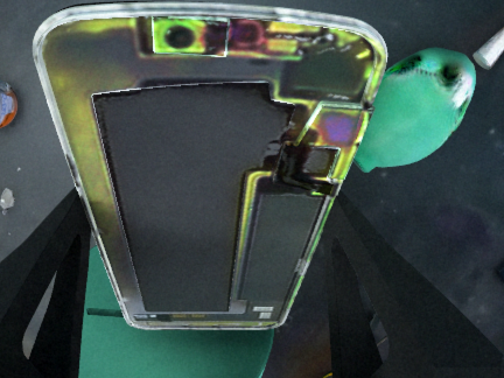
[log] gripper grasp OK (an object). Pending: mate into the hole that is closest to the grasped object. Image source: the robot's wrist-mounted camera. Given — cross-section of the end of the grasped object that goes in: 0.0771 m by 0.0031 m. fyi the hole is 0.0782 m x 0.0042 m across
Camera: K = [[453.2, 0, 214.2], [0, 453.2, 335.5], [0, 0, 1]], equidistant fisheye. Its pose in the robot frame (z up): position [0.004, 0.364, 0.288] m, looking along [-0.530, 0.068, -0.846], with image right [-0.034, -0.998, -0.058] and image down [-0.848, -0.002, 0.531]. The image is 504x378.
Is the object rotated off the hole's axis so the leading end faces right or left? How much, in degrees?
0.6° left
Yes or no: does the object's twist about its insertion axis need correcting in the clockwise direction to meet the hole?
Yes
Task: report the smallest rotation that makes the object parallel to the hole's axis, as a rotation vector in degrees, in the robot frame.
[0, 4, 1]
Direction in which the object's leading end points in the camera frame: [-0.04, 0.36, 0.93]
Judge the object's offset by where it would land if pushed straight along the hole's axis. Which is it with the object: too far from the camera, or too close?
Too close to the camera, 12.9 mm.
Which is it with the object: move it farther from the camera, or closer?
Move it farther from the camera, 12.9 mm.
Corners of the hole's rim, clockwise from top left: (86, 307), (232, 318), (231, 325), (85, 314)
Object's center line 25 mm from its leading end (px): (205, 307)
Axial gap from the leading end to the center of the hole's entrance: 8.0 mm
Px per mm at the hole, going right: 1.9
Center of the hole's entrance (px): (157, 316)
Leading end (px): (203, 328)
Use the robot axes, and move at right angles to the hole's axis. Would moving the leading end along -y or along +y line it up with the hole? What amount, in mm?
24.3 mm +y
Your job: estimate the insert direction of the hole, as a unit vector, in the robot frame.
[-0.83, 0.09, -0.55]
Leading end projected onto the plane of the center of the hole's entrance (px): (203, 334)
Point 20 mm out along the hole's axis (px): (154, 297)
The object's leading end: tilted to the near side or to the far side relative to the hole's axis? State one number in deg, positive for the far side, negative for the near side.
+3.6
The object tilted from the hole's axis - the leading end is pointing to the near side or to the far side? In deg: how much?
3.6° to the far side
